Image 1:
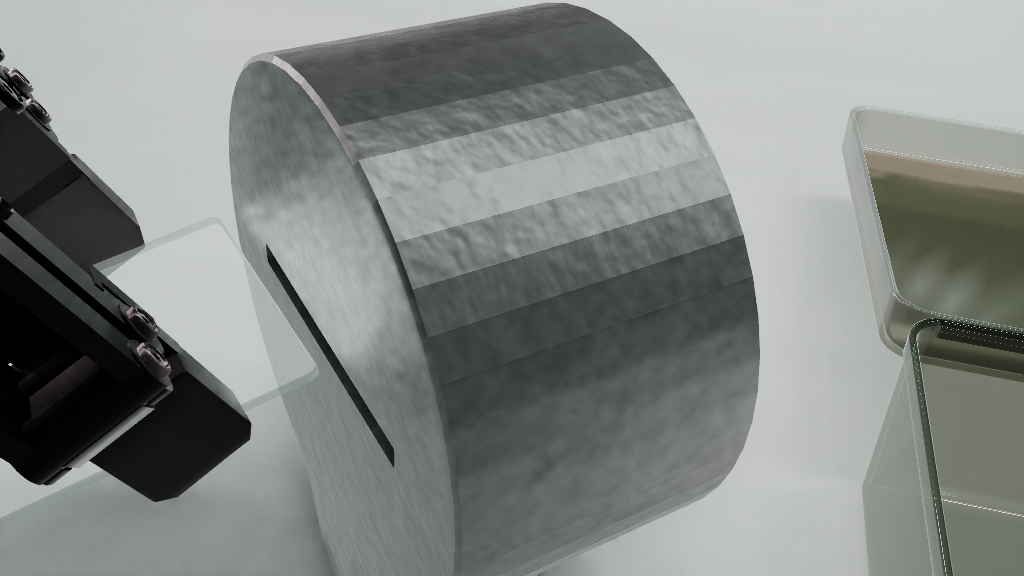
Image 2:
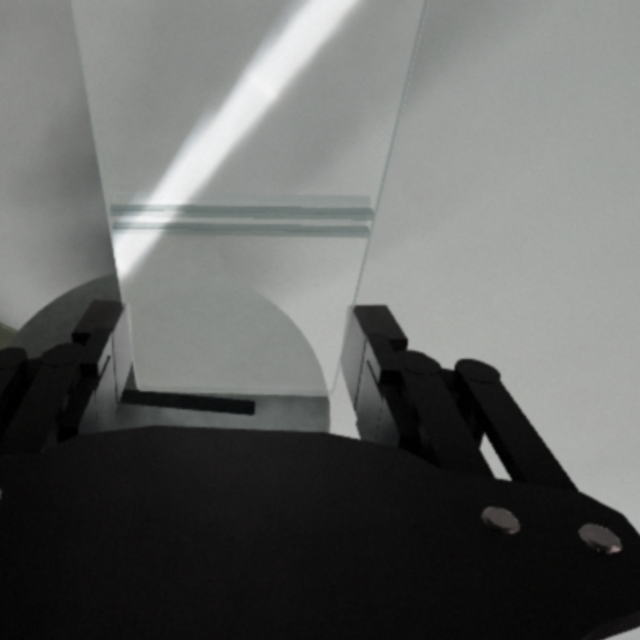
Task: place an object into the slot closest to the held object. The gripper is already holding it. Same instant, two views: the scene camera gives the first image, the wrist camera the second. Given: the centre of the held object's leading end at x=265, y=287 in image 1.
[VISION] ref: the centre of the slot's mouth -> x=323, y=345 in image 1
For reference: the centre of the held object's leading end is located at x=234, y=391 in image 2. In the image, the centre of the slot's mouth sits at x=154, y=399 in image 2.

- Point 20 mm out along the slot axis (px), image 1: x=200, y=383
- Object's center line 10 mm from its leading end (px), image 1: x=211, y=311
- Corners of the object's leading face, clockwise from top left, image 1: x=218, y=214, x=318, y=367, x=321, y=375, x=221, y=221
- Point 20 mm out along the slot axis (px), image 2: x=146, y=360
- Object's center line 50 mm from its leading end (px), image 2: x=239, y=236
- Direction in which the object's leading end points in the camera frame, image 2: [0.01, 0.70, 0.72]
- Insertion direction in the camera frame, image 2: [0.01, 0.57, 0.82]
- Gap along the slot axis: 2.5 mm
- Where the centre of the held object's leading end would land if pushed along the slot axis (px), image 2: x=234, y=396
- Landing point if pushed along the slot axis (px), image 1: x=279, y=283
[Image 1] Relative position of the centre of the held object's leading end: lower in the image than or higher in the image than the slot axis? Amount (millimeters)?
Higher, 12.1 mm
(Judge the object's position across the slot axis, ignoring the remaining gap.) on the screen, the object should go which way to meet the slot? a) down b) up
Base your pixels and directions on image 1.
a
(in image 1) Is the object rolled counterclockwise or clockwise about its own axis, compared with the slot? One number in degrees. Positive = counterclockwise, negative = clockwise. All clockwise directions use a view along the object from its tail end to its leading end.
+4
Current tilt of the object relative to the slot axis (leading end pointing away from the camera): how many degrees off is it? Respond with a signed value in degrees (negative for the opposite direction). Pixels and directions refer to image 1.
-6
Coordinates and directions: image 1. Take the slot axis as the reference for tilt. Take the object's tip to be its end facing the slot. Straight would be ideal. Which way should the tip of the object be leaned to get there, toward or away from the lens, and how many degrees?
Away from the lens, 6°
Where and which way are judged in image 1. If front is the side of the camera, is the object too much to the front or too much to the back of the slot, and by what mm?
Too much to the back, 17.4 mm.
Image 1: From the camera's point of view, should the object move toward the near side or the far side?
Toward the near side.
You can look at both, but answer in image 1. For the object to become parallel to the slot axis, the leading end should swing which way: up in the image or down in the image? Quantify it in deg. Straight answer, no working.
Down, 8°
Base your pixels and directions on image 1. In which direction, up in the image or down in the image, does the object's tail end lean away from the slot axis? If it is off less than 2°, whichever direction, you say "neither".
Down
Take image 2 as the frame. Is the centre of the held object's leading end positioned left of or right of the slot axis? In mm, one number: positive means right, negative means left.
+21.2
